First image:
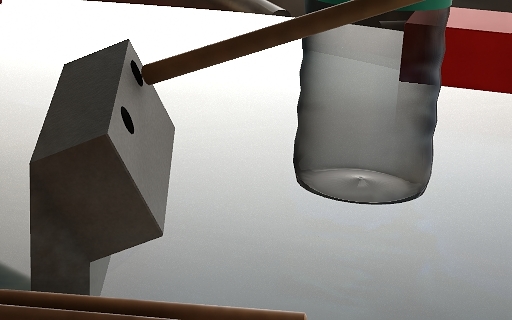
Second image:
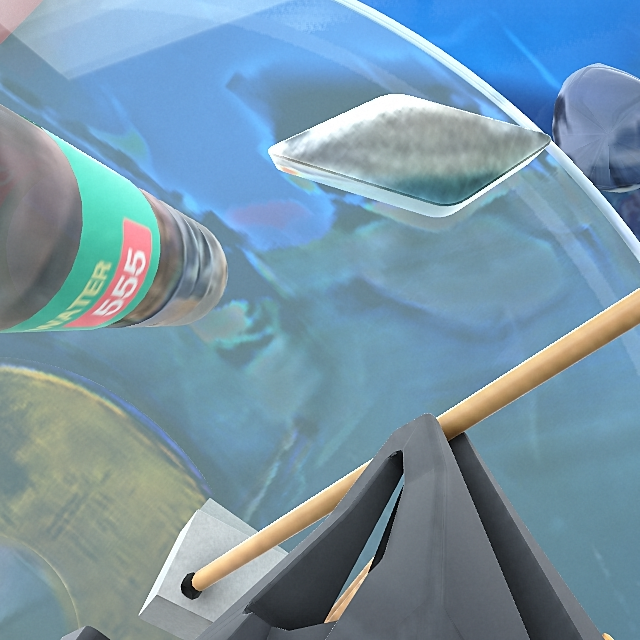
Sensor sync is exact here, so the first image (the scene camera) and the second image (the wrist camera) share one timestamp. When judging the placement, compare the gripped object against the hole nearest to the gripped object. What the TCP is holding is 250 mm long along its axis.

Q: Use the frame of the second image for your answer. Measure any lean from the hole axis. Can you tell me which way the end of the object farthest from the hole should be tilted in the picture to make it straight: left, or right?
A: Left
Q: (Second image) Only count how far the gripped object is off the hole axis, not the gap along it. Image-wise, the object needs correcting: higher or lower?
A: Lower
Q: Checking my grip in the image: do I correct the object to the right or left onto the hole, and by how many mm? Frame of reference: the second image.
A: Left, 1.6 mm
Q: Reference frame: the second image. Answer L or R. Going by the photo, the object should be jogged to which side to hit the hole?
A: L
